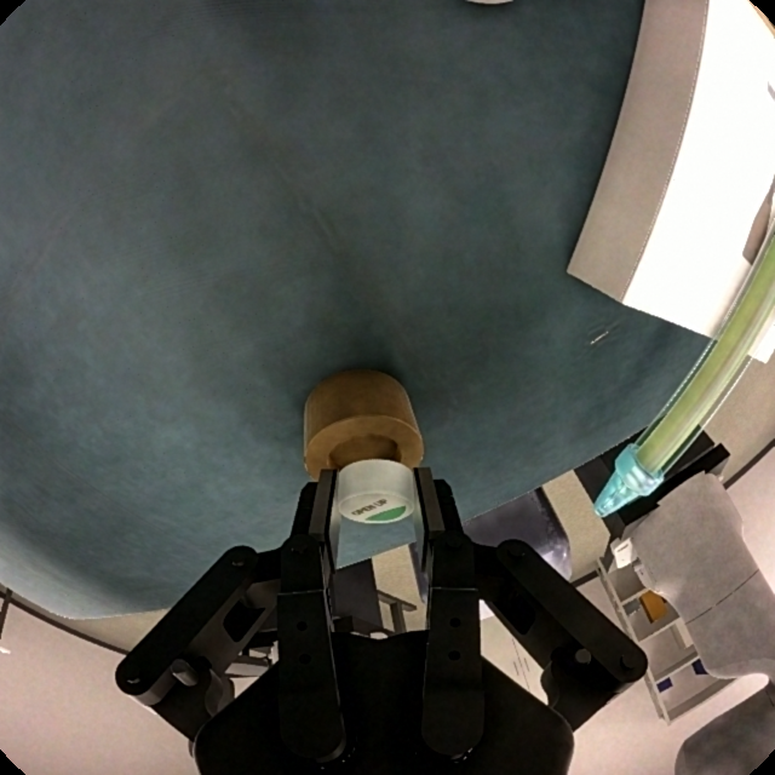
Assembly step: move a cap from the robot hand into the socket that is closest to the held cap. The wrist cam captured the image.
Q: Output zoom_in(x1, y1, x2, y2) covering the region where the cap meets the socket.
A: zoom_in(300, 390, 470, 560)
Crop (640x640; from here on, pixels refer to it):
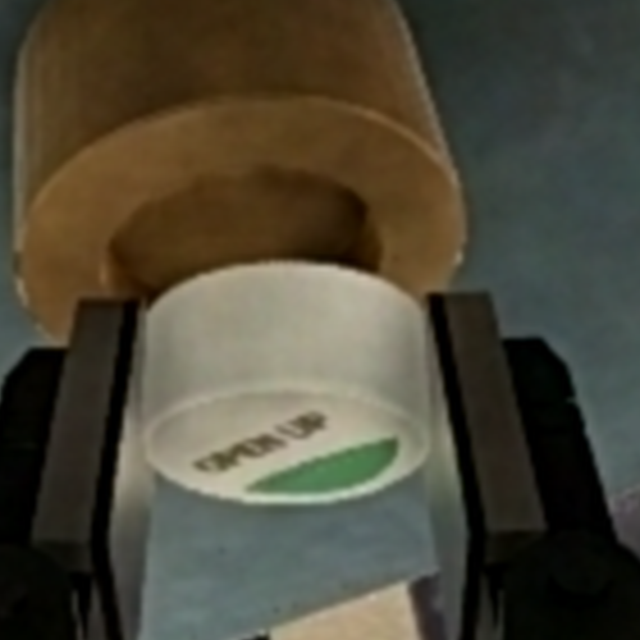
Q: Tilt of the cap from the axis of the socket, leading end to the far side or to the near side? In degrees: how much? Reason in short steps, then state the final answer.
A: If it were straight, the cap would be seen about 53° from end-on
It's seen about 61° from end-on
Its back end leans 61 - 53 = 8° to the far side, so its leading end points to the near side
Final answer: 8 degrees to the near side
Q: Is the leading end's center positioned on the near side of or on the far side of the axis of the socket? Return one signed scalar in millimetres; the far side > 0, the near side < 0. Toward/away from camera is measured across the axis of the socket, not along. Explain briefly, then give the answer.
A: Leading end at (285, 336), socket at (244, 266)
Gap along the axis ≈ 10.4 mm
Pushed straight in, it lands at (272, 264)
Its miss has a component of 2.9 px to the far side
Scale that way ≈ 5.7 px/mm
Offset = 2.9 / 5.7 = 0.5 mm
Final answer: 0.5
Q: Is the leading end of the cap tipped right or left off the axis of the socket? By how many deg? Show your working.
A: Leading end at (285, 336)
10 mm back along its center line: (285, 418)
If it were straight, that would be at (299, 410)
The difference has a component of 14.5 px left
At about 9.61 px/mm, that's 14.5 / 9.61 = 1.5 mm
Its back end leans asin(1.5 / 10) = 9° that way, so its leading end points right
Final answer: 9 degrees right
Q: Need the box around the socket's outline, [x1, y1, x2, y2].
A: [103, 166, 383, 352]
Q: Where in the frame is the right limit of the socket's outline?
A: (383, 242)
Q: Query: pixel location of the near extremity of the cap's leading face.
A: (270, 261)
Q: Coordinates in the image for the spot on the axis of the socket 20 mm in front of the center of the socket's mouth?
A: (267, 409)
